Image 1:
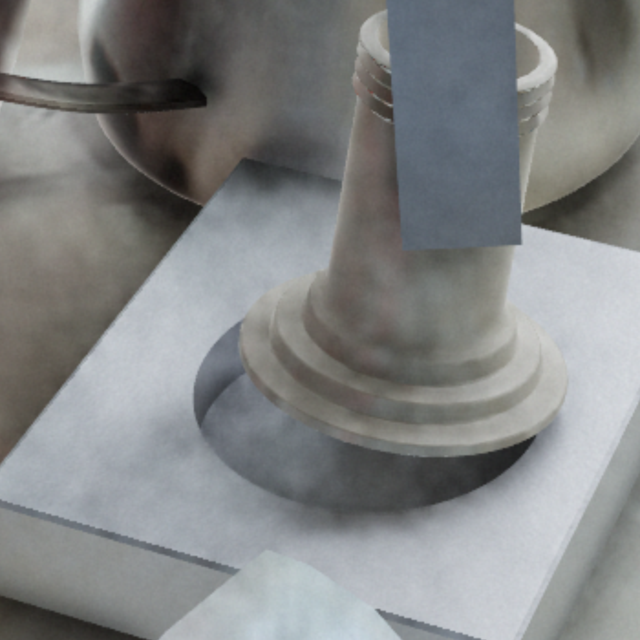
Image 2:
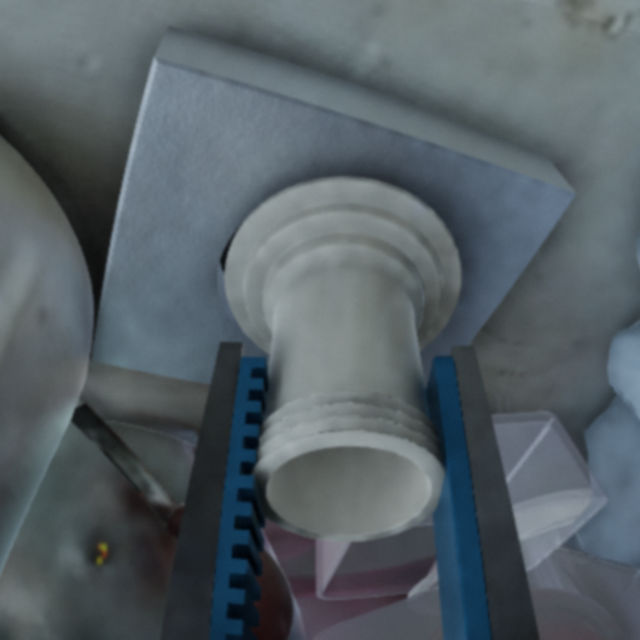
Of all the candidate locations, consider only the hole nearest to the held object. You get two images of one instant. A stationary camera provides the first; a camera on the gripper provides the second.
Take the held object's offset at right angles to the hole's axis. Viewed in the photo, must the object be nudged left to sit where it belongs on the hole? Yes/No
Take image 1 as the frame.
Yes
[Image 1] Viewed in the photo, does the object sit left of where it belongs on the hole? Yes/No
No
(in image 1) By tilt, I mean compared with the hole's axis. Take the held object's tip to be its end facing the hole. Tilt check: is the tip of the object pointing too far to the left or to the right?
left
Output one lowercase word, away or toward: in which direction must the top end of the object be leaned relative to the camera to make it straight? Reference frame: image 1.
toward
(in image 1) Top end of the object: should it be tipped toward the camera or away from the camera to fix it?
toward
